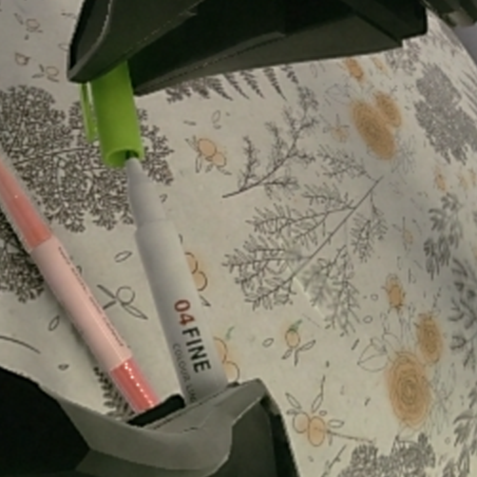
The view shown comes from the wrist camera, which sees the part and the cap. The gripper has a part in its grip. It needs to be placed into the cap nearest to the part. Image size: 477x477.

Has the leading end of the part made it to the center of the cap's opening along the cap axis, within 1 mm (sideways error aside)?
Yes
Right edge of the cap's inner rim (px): (139, 155)
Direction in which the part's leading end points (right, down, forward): [-0.29, -0.91, 0.28]
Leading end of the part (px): (128, 150)
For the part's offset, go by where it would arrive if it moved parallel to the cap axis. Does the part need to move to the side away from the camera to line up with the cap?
Yes
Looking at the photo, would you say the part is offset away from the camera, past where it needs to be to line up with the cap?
No
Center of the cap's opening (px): (123, 157)
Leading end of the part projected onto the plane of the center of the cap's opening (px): (127, 148)
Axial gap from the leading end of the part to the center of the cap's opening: 0.5 mm
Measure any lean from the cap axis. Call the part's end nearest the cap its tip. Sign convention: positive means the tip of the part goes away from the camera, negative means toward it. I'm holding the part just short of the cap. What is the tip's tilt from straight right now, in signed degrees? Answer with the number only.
4
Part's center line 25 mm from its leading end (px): (155, 235)
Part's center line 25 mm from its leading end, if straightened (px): (144, 240)
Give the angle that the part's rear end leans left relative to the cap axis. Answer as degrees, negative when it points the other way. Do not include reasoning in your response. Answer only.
-7
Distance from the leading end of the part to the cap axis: 4.6 mm
